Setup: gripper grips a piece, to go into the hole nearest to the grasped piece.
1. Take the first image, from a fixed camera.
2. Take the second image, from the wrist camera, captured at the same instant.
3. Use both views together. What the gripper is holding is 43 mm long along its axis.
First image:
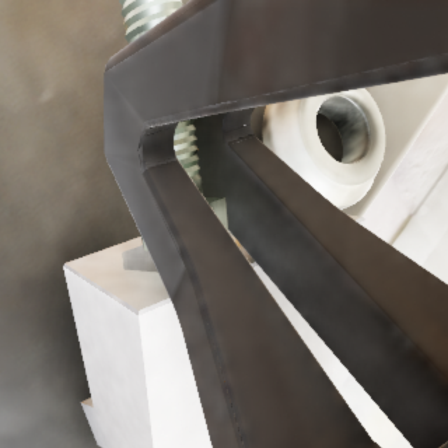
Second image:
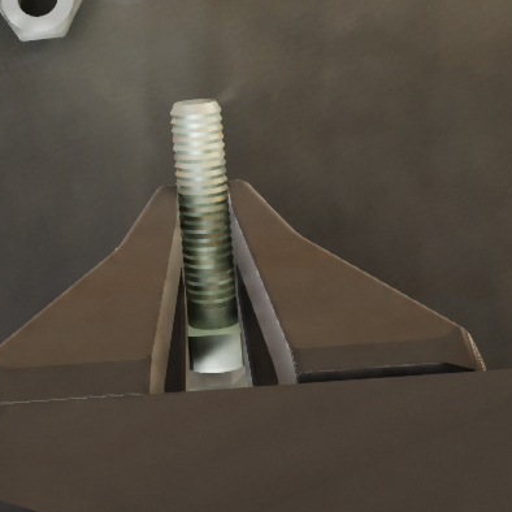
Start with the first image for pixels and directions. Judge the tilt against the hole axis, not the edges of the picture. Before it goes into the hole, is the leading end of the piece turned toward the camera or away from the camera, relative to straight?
toward
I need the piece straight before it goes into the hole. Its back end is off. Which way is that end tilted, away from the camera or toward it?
Away from the camera.
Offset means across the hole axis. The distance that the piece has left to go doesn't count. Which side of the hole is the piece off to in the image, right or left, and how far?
Right, 3.8 mm
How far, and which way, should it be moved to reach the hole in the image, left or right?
3.8 mm left
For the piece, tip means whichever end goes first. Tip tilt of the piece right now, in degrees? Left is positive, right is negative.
-5°
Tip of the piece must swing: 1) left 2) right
1
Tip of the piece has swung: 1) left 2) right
2
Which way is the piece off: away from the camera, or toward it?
toward
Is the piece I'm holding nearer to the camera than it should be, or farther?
It's nearer than it should be.
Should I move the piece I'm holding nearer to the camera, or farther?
I should move it farther.
